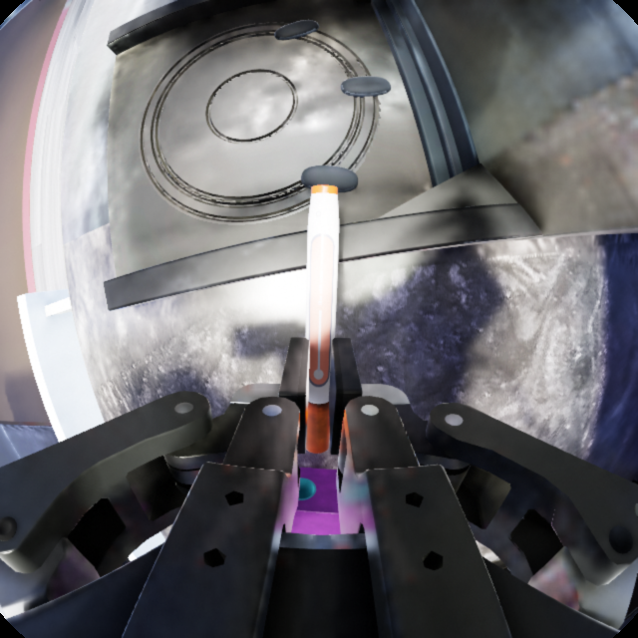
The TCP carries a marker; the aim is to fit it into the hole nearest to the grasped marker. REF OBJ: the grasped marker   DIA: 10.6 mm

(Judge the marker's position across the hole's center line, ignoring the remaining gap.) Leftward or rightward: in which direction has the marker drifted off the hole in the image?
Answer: Rightward

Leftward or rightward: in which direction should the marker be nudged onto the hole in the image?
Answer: Leftward

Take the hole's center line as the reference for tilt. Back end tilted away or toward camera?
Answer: away

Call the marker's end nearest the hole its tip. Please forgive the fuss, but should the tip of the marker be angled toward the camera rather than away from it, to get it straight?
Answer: No

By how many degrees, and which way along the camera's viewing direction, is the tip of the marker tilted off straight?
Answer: 4° toward the camera

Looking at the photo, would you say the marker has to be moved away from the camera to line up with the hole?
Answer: No
